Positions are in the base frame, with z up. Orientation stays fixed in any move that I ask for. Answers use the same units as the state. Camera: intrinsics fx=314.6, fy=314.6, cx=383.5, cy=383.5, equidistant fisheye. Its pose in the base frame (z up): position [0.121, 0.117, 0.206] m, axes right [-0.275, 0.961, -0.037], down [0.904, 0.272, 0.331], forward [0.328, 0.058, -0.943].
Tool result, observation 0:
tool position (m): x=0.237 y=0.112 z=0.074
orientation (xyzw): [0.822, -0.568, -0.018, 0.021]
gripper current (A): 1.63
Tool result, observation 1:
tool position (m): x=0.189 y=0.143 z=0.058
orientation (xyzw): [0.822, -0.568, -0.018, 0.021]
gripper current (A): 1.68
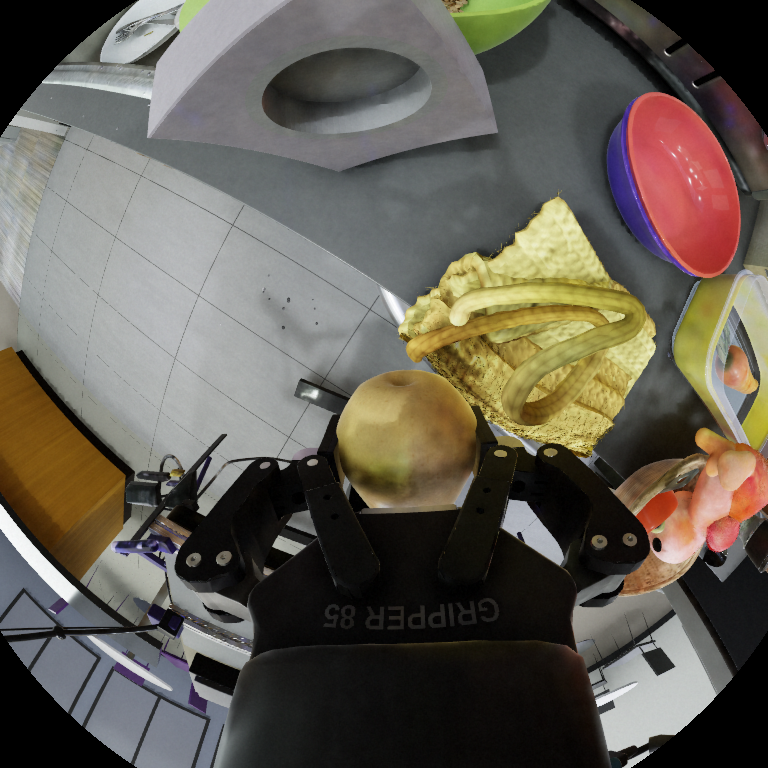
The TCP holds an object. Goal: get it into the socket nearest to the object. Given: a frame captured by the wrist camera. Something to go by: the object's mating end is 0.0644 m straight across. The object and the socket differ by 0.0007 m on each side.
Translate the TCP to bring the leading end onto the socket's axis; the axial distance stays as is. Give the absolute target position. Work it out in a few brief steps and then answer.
Now at x=0.189 y=0.143 z=0.058
Move by x=0.003 y=-0.007 z=0.013
x: 0.189 + 0.003 = 0.192
y: 0.143 - 0.007 = 0.136
z: 0.058 + 0.013 = 0.071
So: x=0.192 y=0.136 z=0.071
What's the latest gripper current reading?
1.68 A
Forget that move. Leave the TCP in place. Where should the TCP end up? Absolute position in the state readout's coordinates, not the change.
x=0.189 y=0.143 z=0.058
